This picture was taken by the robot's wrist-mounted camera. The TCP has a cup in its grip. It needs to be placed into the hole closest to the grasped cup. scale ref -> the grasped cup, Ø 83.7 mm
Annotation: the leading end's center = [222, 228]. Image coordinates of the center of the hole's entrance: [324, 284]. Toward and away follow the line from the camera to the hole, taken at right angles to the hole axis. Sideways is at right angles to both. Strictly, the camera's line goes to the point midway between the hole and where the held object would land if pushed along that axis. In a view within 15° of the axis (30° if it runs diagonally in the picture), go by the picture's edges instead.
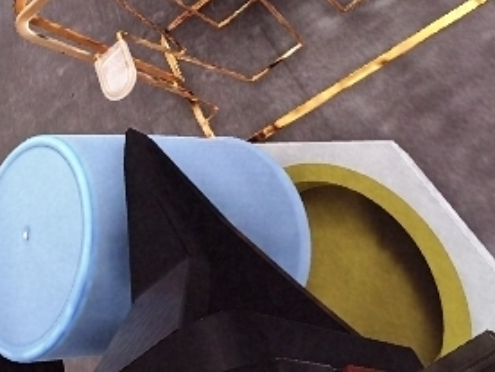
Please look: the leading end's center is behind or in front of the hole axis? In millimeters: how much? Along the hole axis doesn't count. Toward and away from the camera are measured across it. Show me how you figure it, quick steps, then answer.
Leading end at [222, 228], hole at [324, 284]
Gap along the axis ≈ 29.4 mm
Pushed straight in, it lands at [248, 227]
Its miss has a component of 57.7 px away from the viewer
Scale that way ≈ 1.94 px/mm
Offset = 57.7 / 1.94 = 29.7 mm
So: behind, 29.7 mm

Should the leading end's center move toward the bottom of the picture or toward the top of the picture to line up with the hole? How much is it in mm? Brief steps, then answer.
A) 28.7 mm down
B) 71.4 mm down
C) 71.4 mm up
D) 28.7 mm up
Leading end at [222, 228], hole at [324, 284]
Gap along the axis ≈ 29.4 mm
Pushed straight in, it lands at [248, 227]
Its miss has a component of 69.8 px toward the top of the picture
Scale that way ≈ 2.43 px/mm
Offset = 69.8 / 2.43 = 28.7 mm
So: A

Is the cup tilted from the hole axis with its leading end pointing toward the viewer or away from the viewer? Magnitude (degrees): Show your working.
If it were straight, the cup would be seen about 28° from end-on
It's seen about 31° from end-on
Its tail end leans 31 - 28 = 3° away from the viewer, so its leading end points toward the viewer
So: toward, 3°

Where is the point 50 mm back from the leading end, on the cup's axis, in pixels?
[153, 231]

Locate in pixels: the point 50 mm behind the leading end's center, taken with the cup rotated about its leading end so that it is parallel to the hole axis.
[159, 231]
